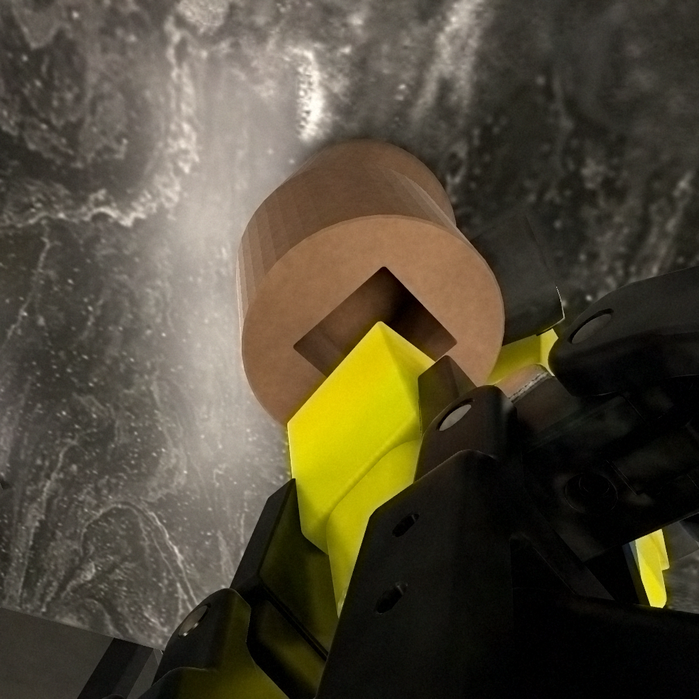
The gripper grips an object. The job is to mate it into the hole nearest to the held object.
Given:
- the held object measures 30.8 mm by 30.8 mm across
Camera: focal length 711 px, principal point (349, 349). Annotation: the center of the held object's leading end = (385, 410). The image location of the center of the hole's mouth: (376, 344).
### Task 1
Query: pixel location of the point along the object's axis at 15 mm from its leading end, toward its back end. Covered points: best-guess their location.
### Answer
(398, 448)
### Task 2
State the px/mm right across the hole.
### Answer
3.8
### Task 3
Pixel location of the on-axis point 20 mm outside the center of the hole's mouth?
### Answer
(393, 384)
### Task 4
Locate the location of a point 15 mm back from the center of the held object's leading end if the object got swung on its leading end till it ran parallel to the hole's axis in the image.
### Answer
(401, 453)
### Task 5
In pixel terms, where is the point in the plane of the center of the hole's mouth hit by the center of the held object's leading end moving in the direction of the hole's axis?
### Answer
(356, 334)
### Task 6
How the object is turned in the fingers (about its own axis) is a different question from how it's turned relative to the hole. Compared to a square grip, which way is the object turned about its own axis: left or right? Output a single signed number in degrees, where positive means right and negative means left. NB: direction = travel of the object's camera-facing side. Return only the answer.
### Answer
-9
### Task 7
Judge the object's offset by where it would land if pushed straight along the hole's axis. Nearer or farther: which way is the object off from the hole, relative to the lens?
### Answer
Nearer
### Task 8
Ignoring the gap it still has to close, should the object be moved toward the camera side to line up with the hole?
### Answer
No
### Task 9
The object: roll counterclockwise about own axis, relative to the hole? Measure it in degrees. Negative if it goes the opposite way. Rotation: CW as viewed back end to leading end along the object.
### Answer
7
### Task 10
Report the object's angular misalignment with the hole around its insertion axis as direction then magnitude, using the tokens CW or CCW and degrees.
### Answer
CCW 7
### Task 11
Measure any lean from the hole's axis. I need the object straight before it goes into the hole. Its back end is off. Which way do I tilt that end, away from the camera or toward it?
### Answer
Away from the camera.
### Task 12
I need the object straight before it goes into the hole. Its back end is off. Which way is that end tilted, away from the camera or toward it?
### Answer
Toward the camera.
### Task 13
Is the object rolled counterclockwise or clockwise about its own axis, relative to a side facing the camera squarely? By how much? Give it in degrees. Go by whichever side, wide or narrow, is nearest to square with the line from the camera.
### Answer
Counterclockwise, 32°
